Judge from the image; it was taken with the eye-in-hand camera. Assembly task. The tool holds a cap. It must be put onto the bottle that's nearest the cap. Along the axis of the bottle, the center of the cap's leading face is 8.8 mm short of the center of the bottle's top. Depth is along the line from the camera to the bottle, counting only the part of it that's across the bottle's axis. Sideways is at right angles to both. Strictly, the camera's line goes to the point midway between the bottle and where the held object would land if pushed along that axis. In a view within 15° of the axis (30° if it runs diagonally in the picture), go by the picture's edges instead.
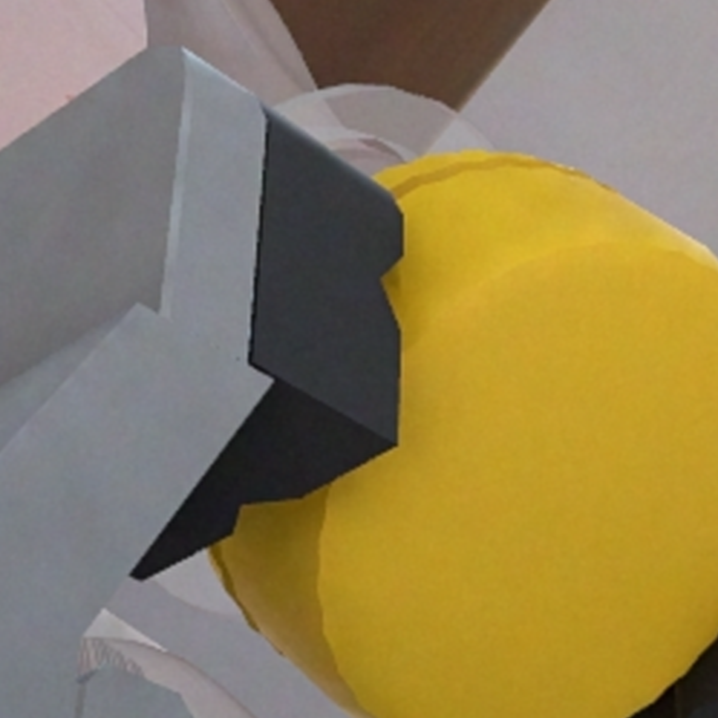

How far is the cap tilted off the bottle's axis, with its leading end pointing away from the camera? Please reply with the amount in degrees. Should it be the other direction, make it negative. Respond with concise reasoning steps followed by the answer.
If it were straight, the cap would be seen about 47° from end-on
It's seen about 37° from end-on
Its tail end leans 47 - 37 = 10° toward the camera, so its leading end points away from the camera
=> 10
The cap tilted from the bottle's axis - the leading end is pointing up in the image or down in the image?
Up
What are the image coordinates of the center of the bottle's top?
(344,362)
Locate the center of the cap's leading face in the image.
(440,408)
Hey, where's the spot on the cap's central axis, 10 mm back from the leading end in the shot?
(530,476)
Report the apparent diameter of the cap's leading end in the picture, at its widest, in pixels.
552 px
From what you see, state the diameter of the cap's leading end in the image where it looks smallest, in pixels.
435 px
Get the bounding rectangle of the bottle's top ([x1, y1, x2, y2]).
[107, 94, 544, 627]
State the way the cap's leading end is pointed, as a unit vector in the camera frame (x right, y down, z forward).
[-0.55, -0.24, 0.80]
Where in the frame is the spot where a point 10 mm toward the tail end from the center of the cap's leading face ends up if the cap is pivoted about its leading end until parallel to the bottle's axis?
(562,465)
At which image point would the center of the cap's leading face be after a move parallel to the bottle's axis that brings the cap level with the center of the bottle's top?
(344,363)
